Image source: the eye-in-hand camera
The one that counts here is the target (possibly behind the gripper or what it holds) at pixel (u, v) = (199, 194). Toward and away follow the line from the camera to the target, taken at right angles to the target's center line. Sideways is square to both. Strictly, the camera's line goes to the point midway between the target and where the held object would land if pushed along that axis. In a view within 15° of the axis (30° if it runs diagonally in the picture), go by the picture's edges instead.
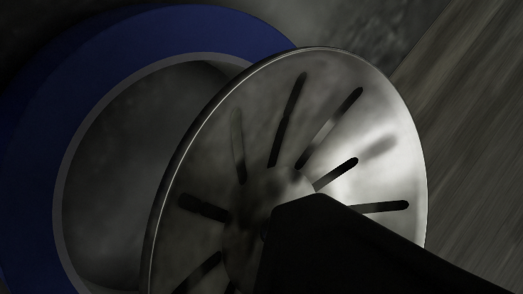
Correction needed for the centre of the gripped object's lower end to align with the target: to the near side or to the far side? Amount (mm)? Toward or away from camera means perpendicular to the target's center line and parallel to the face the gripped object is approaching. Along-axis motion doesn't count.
4.0 mm to the far side

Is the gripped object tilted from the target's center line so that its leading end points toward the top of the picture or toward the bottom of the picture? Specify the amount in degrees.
7.0° down

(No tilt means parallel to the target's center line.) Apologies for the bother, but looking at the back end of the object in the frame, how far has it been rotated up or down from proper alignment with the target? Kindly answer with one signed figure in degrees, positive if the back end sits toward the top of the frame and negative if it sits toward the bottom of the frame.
+7.0°

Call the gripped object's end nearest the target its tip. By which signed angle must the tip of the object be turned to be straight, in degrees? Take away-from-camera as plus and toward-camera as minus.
+2.0°

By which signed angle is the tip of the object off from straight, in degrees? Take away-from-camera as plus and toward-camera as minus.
-2.0°
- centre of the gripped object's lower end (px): (268, 229)
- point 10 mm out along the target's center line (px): (218, 204)
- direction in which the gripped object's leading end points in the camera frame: [-0.68, -0.11, 0.72]
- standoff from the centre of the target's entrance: 36.6 mm
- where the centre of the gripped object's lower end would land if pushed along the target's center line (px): (190, 187)
